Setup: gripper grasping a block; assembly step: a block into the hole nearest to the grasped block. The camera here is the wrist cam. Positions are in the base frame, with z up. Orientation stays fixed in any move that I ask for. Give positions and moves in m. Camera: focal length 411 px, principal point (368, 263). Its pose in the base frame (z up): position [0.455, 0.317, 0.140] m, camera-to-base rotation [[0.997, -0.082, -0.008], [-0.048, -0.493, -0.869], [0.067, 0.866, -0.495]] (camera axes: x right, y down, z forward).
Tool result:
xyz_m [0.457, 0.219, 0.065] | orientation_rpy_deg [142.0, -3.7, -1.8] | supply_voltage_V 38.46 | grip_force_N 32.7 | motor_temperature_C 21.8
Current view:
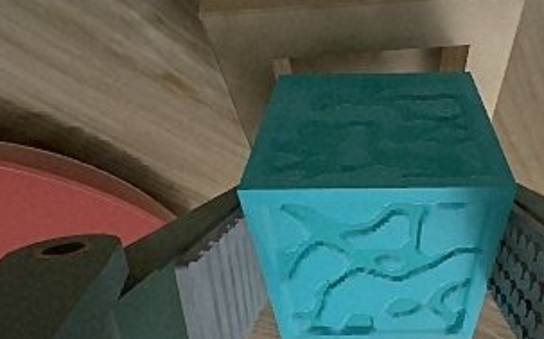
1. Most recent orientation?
[142.0, -3.7, -1.8]
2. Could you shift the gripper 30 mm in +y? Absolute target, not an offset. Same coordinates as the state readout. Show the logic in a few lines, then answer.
Now at [0.457, 0.219, 0.065]
Move by [0.000, 0.030, 0.000]
x: 0.457 + 0.000 = 0.457
y: 0.219 + 0.030 = 0.249
z: 0.065 + 0.000 = 0.065
Answer: [0.457, 0.249, 0.065]
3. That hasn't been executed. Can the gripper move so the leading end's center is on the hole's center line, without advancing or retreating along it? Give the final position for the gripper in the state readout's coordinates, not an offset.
[0.457, 0.219, 0.065]
